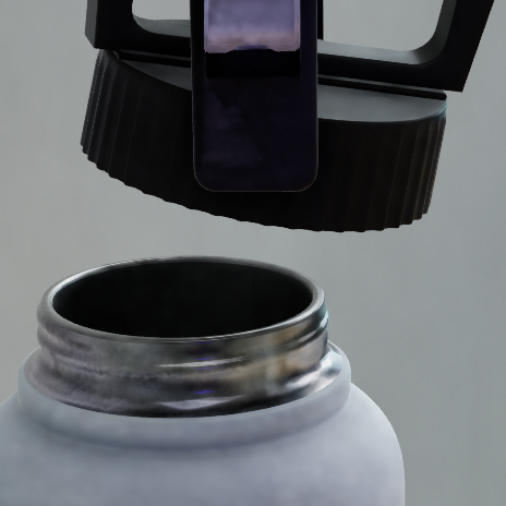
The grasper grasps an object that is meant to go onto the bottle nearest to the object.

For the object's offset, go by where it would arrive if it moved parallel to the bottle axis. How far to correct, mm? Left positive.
15 mm
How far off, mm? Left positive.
-15 mm
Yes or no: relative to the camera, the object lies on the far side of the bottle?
No
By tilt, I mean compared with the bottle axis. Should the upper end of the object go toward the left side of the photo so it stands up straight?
Yes
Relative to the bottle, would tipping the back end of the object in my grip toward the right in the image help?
No
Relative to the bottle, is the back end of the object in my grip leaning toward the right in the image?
Yes
